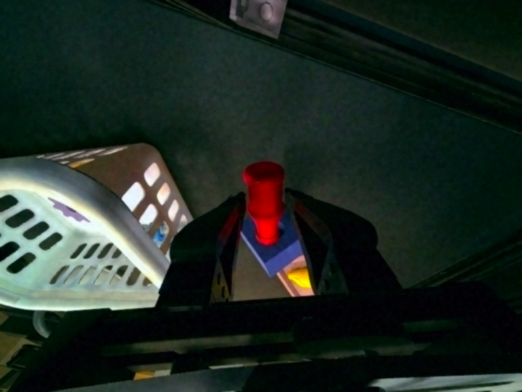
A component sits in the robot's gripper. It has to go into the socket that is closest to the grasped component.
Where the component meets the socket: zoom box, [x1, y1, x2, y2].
[200, 180, 350, 330]
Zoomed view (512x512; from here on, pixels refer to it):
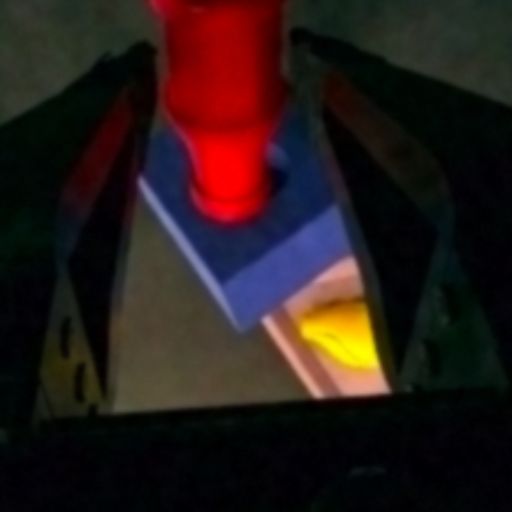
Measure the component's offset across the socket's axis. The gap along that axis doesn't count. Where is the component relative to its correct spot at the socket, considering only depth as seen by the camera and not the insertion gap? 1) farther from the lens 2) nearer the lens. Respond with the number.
2
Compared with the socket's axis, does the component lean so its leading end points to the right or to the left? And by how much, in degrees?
Left, 11°
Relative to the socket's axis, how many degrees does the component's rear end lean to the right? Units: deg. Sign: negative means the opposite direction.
11
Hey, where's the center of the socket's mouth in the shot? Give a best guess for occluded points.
x=248, y=171
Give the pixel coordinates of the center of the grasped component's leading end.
x=230, y=191
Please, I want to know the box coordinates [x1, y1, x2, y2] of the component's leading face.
[192, 162, 270, 223]
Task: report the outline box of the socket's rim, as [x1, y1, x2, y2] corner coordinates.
[207, 140, 290, 205]
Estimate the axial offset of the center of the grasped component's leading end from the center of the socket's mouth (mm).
13 mm
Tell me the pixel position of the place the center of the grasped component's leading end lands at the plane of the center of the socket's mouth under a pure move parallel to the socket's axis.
x=240, y=217
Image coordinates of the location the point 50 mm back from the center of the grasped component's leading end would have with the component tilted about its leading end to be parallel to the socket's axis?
x=183, y=62
